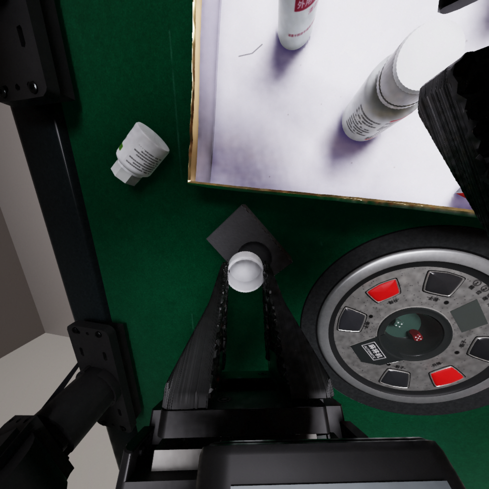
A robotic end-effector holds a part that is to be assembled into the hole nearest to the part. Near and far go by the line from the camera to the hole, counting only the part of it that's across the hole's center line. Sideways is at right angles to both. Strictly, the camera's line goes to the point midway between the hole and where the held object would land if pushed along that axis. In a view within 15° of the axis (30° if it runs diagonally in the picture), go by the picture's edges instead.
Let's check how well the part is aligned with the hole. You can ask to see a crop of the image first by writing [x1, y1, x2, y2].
[190, 220, 290, 320]
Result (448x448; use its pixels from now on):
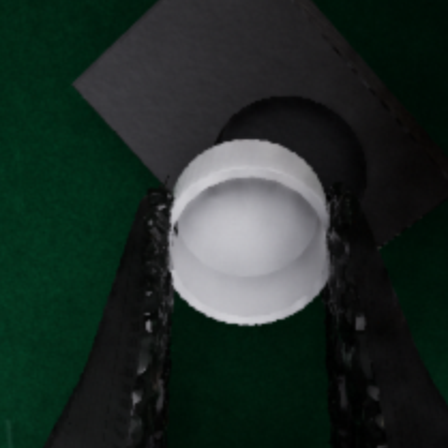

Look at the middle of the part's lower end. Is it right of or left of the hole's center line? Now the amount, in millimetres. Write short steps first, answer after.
Leading end at [248, 210], hole at [287, 172]
Gap along the axis ≈ 29.2 mm
Pushed straight in, it lands at [270, 162]
Its miss has a component of 19.1 px left
Scale that way ≈ 4.36 px/mm
Offset = 19.1 / 4.36 = 4.4 mm
So: left, 4.4 mm

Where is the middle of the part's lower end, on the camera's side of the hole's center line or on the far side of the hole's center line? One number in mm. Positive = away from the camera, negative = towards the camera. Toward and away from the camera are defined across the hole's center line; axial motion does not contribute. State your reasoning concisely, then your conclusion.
Leading end at [248, 210], hole at [287, 172]
Gap along the axis ≈ 29.2 mm
Pushed straight in, it lands at [270, 162]
Its miss has a component of 2.1 px towards the camera
Scale that way ≈ 4.08 px/mm
Offset = 2.1 / 4.08 = 0.5 mm
So: -0.5

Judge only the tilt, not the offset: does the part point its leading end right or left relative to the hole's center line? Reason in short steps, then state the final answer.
Leading end at [248, 210]
10 mm back along its center line: [248, 234]
If it were straight, that would be at [238, 231]
The difference has a component of 10.7 px right
At about 5.57 px/mm, that's 10.7 / 5.57 = 1.9 mm
Its tail end leans asin(1.9 / 10) = 11° that way, so its leading end points left
So: left

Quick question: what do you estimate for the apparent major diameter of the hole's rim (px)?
157 px

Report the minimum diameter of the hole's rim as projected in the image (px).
146 px

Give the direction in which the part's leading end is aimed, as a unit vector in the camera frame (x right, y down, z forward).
[0.00, -0.30, 0.95]
